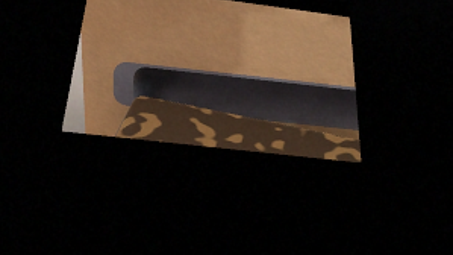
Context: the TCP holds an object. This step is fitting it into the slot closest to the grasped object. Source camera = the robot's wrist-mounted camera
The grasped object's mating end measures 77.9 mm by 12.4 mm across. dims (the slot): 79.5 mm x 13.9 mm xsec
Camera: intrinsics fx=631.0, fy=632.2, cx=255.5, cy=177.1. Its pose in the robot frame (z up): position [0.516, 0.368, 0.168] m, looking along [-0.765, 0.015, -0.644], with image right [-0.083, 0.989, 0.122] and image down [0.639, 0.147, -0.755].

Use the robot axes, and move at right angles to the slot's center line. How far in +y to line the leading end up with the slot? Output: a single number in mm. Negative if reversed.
-0.2
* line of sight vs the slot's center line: 34°
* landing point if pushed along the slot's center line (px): x=260, y=104
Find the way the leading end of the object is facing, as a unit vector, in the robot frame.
[-1.00, 0.06, 0.02]
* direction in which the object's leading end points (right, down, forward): [0.15, -0.65, 0.75]
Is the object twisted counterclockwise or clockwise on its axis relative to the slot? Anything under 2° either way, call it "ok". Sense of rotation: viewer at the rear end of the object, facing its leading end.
ok
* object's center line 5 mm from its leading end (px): x=259, y=141
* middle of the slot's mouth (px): x=261, y=98
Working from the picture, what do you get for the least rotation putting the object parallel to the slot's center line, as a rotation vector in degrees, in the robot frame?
[0, -1, 9]
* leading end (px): x=261, y=131
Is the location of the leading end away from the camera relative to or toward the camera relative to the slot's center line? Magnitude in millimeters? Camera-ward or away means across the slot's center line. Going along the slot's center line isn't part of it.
away, 2.0 mm
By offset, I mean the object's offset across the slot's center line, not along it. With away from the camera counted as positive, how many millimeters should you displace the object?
-2.0 mm
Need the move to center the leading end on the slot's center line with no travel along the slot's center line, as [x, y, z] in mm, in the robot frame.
[0.0, -0.2, 2.0]
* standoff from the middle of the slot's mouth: 14.6 mm
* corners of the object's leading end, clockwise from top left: x=137, y=91, x=392, y=143, x=382, y=171, x=136, y=120
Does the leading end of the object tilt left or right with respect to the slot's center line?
right
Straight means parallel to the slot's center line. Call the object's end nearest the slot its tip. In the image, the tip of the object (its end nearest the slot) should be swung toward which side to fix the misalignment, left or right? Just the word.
left
